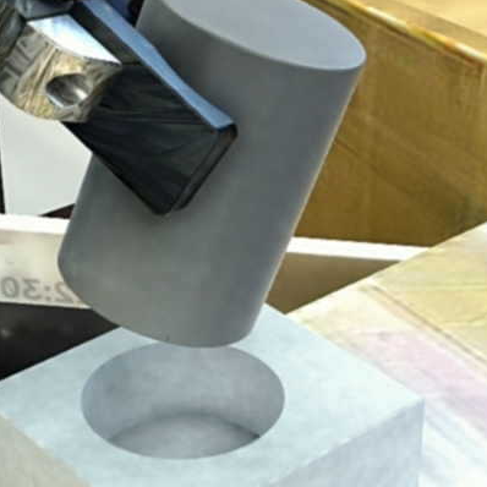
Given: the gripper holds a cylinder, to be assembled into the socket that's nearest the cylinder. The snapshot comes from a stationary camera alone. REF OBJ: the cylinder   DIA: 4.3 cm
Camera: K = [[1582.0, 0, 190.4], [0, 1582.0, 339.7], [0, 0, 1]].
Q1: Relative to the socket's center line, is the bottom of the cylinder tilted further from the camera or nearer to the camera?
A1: Nearer
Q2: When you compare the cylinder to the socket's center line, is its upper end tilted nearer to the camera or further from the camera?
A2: Further
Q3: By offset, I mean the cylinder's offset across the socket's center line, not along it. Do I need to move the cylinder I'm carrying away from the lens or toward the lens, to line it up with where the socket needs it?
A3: I need to move it toward the lens.
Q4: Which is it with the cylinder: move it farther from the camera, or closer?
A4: Move it closer to the camera, 1.8 mm.
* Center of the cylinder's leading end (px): [156, 288]
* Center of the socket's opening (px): [182, 396]
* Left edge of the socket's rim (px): [80, 399]
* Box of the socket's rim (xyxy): [81, 340, 284, 459]
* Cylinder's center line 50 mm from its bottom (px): [240, 70]
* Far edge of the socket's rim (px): [180, 340]
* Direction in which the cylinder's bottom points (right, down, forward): [-0.33, 0.82, 0.47]
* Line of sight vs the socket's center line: 55°
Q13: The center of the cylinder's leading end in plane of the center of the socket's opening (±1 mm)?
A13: No
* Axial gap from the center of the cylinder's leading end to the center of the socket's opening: 26.2 mm
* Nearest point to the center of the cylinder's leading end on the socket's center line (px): [179, 292]
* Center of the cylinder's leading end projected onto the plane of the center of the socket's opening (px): [160, 392]
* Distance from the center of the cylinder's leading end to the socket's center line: 5.0 mm
